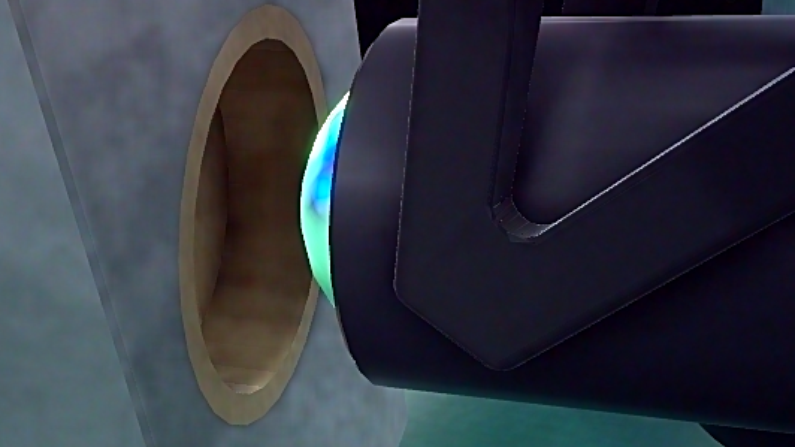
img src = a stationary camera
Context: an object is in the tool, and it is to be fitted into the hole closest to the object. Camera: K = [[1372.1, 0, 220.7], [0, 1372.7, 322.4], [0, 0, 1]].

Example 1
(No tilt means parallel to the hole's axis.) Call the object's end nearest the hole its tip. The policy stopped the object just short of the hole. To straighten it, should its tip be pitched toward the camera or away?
Its tip should be pitched toward the camera.
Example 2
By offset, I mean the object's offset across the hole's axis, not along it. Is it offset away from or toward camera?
Toward
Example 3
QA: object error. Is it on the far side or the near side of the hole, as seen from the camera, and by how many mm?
Near side, 2.2 mm
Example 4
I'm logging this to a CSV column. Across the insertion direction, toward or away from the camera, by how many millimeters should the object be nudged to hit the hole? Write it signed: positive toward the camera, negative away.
-2.2
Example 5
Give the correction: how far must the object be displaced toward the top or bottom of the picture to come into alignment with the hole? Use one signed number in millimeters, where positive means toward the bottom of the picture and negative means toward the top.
+2.7 mm
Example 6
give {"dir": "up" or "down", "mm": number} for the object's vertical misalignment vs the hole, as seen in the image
{"dir": "up", "mm": 2.7}
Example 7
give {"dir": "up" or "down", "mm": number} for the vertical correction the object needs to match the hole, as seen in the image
{"dir": "down", "mm": 2.7}
